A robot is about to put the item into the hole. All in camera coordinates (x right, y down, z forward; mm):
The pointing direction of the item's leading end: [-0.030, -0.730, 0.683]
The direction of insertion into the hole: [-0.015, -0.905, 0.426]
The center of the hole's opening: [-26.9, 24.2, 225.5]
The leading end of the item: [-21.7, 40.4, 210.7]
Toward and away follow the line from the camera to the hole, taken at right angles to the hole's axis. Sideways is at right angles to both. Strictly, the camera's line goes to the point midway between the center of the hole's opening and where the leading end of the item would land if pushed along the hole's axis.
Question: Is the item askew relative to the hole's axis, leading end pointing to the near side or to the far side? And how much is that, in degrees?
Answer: far side, 17.9°
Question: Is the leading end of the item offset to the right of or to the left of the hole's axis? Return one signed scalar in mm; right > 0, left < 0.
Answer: +4
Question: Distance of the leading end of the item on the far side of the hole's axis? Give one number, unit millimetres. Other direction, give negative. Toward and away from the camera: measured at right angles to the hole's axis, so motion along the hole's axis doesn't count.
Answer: -7
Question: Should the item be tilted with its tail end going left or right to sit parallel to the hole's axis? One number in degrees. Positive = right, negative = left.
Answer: +1.0
